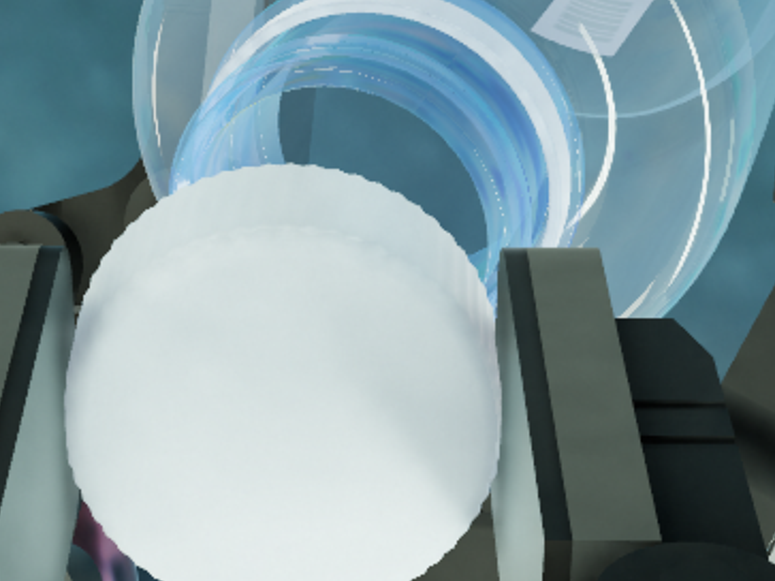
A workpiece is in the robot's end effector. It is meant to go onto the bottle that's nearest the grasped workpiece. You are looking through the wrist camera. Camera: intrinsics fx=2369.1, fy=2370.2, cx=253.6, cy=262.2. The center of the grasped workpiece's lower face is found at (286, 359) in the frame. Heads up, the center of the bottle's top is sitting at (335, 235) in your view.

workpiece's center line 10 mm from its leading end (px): (282, 422)
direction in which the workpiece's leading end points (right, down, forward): [0.04, -0.41, 0.91]
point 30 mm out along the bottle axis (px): (213, 396)
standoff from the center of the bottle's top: 11.5 mm
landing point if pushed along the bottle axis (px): (329, 300)
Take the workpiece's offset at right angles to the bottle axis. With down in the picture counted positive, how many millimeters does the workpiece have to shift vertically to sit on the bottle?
-5.6 mm
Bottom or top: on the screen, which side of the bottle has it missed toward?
bottom
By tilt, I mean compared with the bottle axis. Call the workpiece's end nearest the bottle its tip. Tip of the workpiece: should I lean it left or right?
Right.
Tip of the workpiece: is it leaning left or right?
Left.
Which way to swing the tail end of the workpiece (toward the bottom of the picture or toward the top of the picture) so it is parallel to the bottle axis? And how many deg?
1.4° up
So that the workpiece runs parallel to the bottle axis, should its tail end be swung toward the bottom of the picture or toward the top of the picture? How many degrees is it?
1.4° up
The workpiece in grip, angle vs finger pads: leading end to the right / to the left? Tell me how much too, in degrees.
0.5° right
